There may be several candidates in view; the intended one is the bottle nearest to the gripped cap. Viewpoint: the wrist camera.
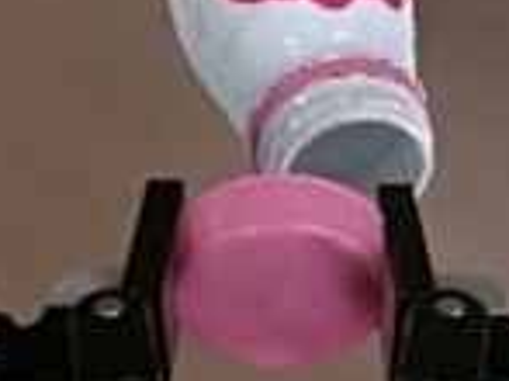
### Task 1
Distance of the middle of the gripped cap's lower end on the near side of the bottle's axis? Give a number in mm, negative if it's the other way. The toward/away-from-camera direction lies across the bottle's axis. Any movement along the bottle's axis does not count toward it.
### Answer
+12.8
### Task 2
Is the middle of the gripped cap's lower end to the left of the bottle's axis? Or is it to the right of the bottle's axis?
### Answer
left
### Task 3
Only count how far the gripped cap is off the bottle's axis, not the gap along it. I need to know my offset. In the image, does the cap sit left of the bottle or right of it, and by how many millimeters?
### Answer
Left of it, 18.2 mm
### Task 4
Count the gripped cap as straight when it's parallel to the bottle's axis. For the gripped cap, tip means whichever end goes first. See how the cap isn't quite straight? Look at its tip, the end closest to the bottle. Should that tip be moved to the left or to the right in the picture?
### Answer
Left
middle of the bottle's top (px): (354, 177)
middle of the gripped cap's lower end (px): (281, 254)
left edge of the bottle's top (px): (275, 202)
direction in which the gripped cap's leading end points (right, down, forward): [0.06, -0.70, 0.71]
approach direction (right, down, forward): [-0.12, -0.68, 0.72]
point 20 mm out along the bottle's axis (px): (378, 245)
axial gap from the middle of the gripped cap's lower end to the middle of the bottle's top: 26.3 mm
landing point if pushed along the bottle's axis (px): (257, 160)
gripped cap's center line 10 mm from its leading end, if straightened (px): (291, 295)
